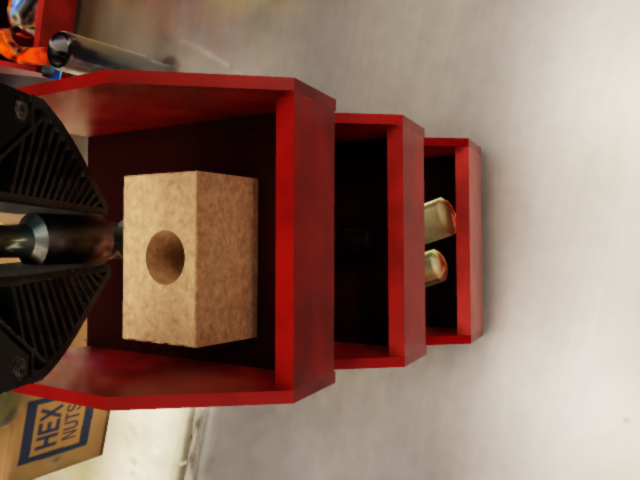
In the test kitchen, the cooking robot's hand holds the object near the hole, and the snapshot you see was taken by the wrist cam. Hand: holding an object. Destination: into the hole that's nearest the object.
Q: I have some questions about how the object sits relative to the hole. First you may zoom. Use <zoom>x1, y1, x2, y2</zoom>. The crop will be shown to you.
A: <zoom>0, 70, 340, 410</zoom>
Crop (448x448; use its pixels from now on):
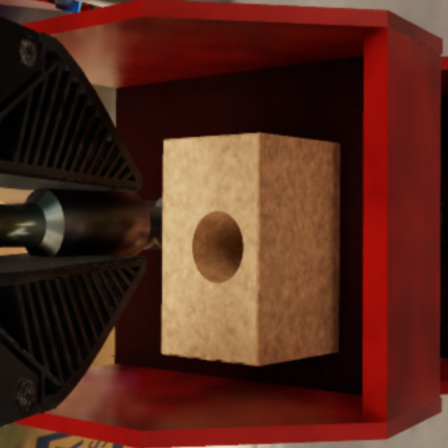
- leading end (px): (128, 223)
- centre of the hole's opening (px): (217, 247)
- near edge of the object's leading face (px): (150, 223)
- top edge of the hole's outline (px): (217, 211)
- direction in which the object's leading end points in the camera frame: [0.54, -0.01, 0.84]
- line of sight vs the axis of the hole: 46.2 degrees
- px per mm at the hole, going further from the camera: 2.8

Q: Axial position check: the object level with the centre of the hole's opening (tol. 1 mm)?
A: no
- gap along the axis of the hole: 29.7 mm
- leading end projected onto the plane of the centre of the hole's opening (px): (224, 224)
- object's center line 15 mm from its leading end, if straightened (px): (69, 223)
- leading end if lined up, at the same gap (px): (120, 248)

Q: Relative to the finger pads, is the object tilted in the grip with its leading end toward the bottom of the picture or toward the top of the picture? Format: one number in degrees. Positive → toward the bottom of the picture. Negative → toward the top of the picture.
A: -0.9

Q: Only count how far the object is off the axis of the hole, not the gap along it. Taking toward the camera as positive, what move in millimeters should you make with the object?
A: -2.7 mm

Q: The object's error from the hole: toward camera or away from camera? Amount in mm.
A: Toward camera, 2.7 mm.
